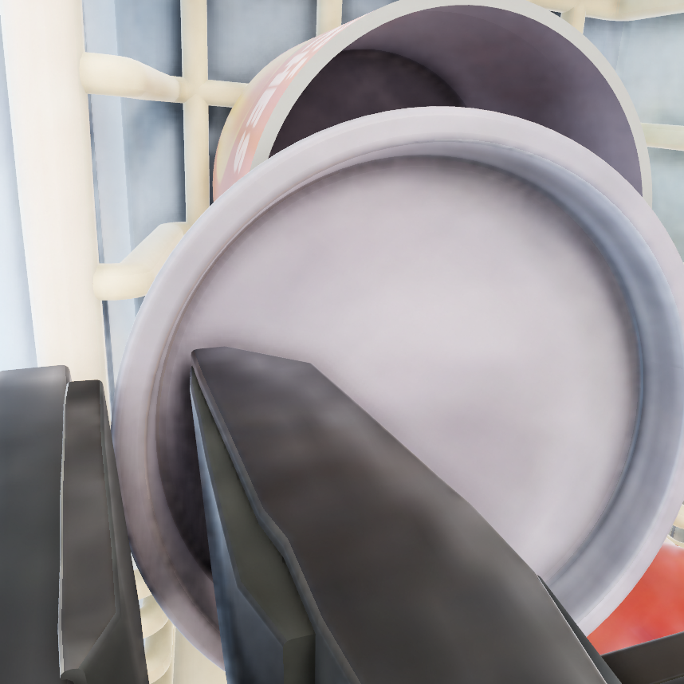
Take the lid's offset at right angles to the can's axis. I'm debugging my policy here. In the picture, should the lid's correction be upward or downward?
Upward
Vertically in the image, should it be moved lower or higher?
Higher
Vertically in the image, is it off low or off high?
Low
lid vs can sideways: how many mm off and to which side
16.2 mm, left
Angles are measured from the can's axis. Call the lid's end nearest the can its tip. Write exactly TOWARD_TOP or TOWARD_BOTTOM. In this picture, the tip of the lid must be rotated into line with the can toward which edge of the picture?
TOWARD_TOP
